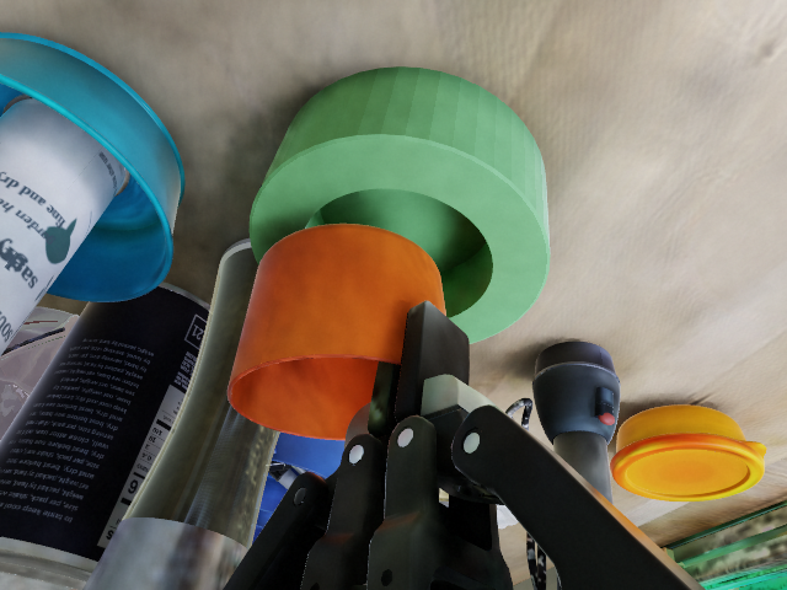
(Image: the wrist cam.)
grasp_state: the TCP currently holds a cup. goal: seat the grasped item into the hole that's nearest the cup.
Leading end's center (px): (350, 274)
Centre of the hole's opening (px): (395, 265)
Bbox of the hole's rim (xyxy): [301, 189, 492, 324]
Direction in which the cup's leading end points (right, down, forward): [0.01, -0.85, 0.53]
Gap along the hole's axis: 5.6 mm
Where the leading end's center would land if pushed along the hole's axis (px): (353, 263)
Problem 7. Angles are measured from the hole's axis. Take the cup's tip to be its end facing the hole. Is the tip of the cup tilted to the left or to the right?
The tip is tilted to the left.
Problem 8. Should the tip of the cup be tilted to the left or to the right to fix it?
The tip should be tilted to the right.
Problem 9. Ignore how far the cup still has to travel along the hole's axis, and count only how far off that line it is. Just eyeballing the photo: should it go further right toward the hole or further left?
It should go further right.
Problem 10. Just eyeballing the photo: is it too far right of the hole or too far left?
It's too far left.
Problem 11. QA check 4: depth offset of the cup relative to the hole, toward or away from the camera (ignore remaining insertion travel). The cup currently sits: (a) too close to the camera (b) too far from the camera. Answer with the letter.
b
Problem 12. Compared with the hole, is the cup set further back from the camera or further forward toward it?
Further back
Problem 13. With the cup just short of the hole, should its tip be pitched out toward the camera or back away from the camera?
Back away from the camera
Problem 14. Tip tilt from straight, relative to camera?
6.6° toward the camera.
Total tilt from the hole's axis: 11.3 deg
